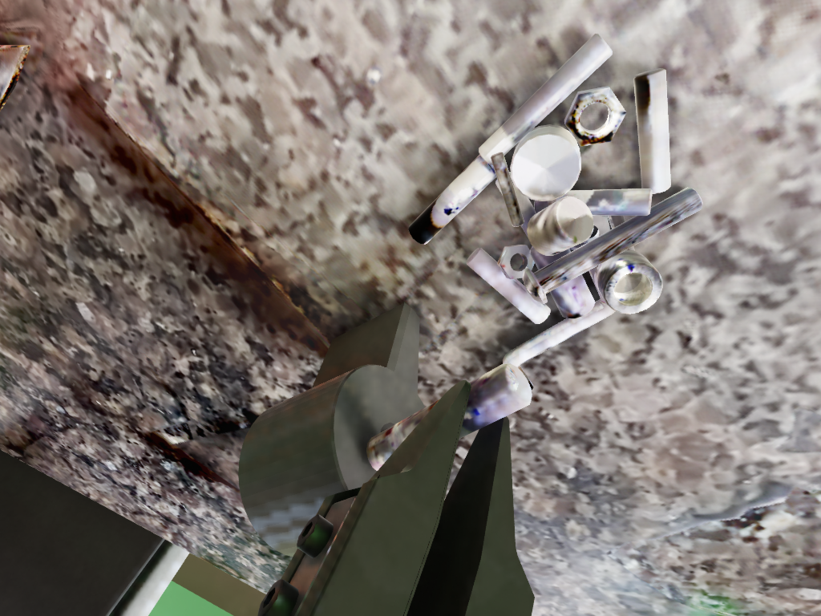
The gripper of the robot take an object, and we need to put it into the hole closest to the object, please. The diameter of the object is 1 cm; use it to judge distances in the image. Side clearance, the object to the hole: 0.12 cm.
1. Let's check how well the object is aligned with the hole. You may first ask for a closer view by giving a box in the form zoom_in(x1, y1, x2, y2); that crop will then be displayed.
zoom_in(310, 400, 430, 520)
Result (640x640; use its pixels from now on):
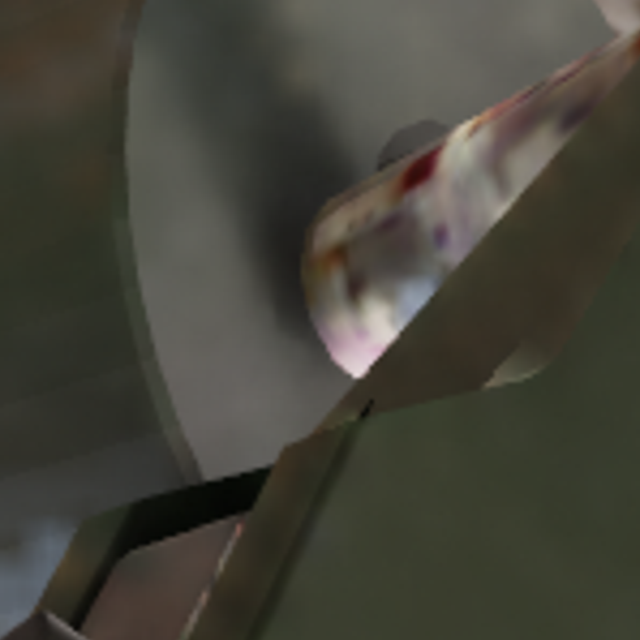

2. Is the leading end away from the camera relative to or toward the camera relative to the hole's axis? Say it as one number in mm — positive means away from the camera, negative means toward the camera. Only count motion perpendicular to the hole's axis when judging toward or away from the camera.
-9.6

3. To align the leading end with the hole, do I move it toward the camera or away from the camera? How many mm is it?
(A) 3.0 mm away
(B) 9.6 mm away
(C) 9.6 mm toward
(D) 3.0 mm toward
B

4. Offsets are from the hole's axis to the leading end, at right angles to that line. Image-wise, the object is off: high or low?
Low

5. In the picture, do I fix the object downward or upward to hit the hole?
Fix it upward in the picture.

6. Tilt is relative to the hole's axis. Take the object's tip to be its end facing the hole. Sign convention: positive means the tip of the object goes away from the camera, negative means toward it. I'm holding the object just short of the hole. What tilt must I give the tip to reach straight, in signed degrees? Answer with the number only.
-5.6

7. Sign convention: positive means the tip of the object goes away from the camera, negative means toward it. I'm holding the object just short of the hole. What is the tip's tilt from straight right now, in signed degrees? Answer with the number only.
5.6

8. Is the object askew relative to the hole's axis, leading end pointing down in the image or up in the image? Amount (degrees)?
down, 7.1°

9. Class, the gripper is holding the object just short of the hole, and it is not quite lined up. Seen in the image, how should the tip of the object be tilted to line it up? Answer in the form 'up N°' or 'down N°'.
up 7.1°

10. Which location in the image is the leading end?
(370, 297)

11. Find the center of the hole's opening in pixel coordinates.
(448, 235)

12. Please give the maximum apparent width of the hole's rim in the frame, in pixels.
241 px

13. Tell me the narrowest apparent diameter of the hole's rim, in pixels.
139 px

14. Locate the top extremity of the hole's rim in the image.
(415, 118)

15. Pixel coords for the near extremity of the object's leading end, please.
(299, 322)

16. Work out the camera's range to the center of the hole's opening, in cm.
13.5 cm

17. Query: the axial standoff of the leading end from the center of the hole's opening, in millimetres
1.6 mm

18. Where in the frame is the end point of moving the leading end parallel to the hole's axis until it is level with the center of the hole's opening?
(345, 305)

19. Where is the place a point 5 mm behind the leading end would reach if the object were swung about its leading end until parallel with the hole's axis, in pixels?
(449, 271)
